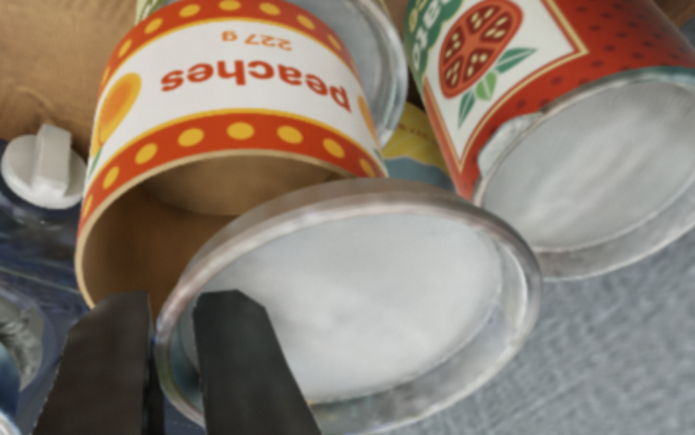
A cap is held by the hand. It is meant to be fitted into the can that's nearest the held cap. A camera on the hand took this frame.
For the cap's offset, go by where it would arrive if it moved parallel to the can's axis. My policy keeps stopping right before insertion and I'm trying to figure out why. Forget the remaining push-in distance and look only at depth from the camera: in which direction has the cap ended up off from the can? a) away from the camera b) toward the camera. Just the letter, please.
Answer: b
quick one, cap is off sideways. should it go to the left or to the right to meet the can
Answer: to the left
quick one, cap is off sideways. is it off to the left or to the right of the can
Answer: to the right
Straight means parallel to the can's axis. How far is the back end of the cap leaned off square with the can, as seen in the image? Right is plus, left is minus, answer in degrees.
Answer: 3.7°
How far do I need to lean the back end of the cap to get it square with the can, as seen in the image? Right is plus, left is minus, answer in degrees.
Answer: -3.7°
